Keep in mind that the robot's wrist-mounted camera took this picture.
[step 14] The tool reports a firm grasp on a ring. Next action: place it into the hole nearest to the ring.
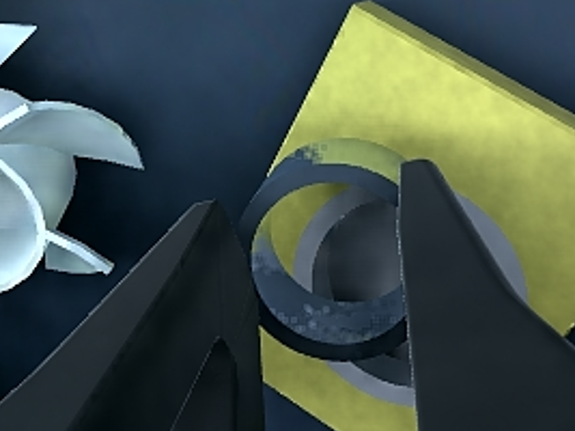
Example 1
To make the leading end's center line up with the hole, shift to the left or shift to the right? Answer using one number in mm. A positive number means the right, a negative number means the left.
6.5
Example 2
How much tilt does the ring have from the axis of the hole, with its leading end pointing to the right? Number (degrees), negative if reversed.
-11
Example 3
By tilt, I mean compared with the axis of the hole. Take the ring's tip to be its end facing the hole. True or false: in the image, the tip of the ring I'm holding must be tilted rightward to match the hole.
True
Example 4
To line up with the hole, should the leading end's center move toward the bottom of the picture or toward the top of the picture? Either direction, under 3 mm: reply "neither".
Down
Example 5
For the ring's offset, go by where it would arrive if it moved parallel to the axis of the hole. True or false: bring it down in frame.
True
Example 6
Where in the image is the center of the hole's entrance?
(405, 294)
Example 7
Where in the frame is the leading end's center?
(346, 230)
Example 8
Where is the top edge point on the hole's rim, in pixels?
(407, 198)
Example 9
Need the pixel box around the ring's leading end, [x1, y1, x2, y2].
[253, 137, 443, 318]
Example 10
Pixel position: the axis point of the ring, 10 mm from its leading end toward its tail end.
(336, 260)
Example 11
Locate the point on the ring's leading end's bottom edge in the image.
(346, 318)
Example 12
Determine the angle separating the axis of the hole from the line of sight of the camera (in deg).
26 deg
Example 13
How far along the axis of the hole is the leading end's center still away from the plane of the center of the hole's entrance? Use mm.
4.3 mm
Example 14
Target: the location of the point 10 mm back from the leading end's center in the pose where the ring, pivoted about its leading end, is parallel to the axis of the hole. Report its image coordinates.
(320, 256)
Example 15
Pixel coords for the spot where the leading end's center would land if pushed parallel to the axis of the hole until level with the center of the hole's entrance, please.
(356, 220)
